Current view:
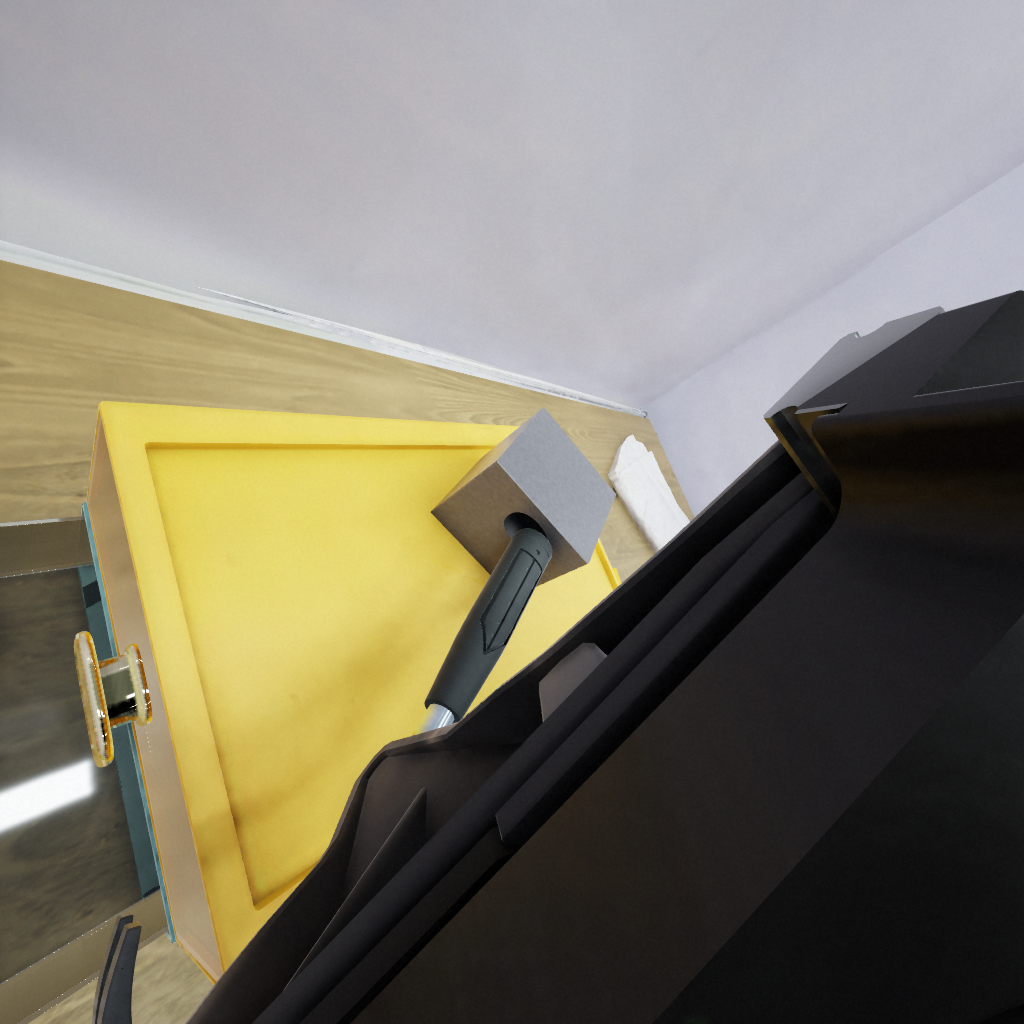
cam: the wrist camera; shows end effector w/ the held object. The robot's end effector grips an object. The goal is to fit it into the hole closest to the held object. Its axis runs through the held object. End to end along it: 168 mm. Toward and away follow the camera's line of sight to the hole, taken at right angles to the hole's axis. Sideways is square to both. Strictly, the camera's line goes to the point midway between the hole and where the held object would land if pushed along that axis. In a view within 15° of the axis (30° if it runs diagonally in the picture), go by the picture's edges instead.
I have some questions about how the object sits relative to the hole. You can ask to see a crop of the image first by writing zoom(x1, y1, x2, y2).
zoom(430, 470, 620, 660)
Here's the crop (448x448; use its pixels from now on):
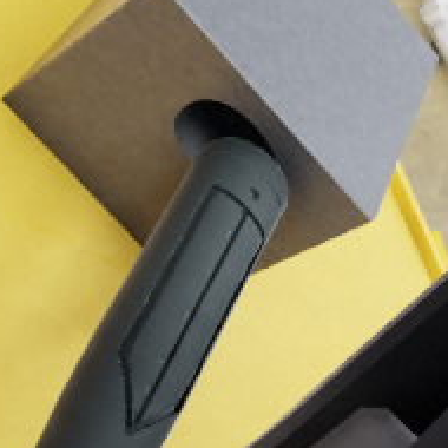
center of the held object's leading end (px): (247, 170)

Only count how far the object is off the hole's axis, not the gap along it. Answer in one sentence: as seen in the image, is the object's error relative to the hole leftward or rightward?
Its error is rightward.

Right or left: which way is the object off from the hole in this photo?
It's off to the right.
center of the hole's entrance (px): (225, 147)
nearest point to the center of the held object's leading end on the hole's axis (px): (223, 149)
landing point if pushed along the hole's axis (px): (248, 168)
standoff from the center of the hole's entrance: 1 mm

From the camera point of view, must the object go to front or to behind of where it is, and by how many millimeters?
To front, 2 mm
